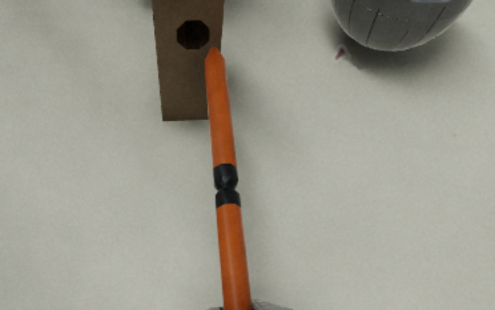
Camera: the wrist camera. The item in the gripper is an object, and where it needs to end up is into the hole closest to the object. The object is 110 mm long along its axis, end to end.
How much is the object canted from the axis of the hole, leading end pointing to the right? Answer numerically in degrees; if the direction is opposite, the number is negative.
0.6
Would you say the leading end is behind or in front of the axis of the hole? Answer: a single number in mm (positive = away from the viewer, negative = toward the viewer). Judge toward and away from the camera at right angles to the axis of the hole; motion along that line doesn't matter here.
4.2
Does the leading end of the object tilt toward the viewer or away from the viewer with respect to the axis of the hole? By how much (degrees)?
4.0 deg away
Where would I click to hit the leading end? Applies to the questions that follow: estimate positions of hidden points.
(213, 50)
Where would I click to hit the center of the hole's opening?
(193, 35)
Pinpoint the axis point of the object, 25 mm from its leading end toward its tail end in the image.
(218, 107)
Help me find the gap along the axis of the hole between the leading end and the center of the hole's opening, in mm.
2.8
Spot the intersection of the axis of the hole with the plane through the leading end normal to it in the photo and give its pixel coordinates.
(193, 41)
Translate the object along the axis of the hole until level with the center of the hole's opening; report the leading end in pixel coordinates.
(212, 44)
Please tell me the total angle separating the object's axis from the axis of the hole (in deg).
4.1
